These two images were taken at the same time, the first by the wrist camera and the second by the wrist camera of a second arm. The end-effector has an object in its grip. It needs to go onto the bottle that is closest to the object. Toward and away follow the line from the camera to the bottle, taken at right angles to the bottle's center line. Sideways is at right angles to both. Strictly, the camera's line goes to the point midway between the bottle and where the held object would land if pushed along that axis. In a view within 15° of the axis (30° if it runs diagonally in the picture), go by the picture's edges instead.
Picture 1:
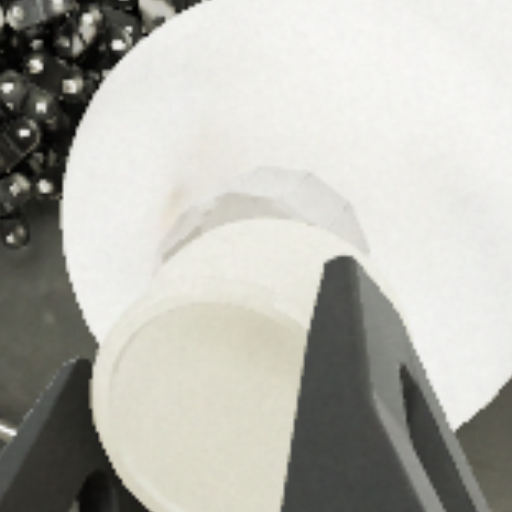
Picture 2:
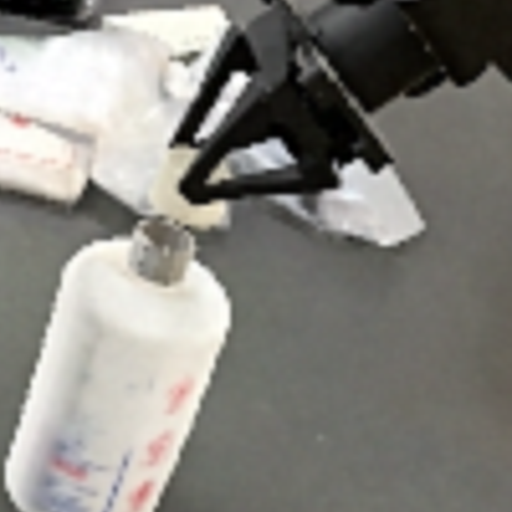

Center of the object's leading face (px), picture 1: [277, 349]
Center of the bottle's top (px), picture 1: [246, 291]
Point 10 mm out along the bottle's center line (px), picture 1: [229, 310]
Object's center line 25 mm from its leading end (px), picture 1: [224, 419]
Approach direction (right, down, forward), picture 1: [0.27, -0.22, 0.94]
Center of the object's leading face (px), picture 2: [185, 206]
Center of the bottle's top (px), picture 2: [166, 236]
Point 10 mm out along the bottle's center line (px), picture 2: [171, 220]
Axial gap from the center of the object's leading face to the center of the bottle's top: 16.2 mm
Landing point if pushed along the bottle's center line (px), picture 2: [176, 231]
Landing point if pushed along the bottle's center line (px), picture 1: [302, 315]
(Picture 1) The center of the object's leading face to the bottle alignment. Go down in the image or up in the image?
Up
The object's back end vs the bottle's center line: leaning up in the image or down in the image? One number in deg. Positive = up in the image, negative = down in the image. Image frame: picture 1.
-1
